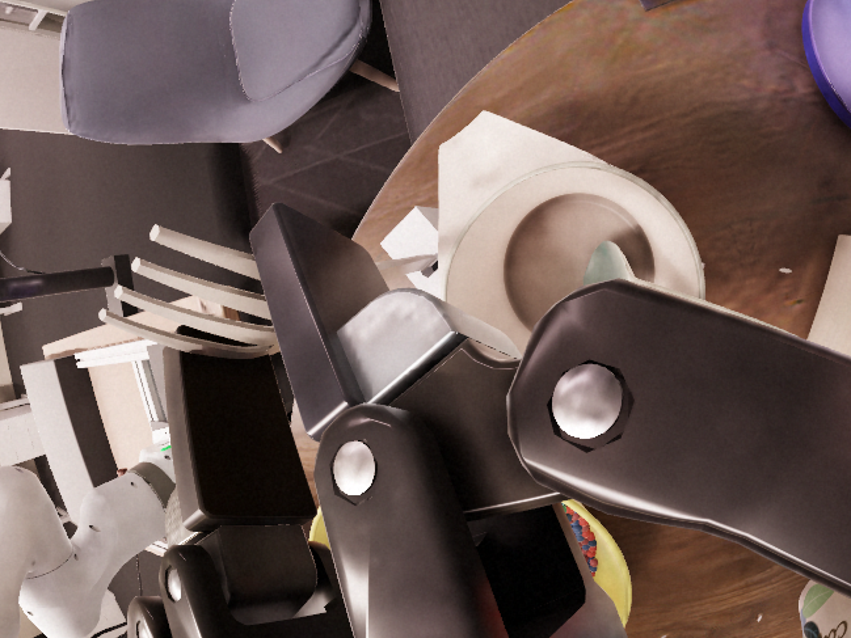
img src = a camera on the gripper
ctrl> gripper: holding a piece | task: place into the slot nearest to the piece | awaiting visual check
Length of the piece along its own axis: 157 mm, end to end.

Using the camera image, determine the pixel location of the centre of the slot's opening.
(432, 265)
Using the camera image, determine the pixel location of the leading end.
(428, 262)
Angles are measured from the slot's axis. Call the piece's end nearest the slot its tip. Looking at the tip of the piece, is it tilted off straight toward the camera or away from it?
Away
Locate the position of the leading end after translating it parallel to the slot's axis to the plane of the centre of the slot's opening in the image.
(430, 262)
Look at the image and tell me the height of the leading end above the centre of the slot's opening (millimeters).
3.1
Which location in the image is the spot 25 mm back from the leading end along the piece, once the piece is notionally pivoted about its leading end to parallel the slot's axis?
(406, 267)
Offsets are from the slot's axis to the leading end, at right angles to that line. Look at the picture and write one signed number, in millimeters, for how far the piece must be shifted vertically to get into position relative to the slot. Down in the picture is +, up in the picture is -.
+1.8 mm
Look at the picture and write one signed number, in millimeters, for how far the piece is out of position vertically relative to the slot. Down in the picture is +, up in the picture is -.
-1.8 mm
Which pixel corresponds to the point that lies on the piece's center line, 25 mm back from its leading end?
(414, 266)
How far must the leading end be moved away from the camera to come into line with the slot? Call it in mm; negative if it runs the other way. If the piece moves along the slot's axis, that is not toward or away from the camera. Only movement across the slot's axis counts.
-0.3
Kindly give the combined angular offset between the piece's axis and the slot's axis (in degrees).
7.7
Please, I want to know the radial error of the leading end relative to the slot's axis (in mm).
1.8
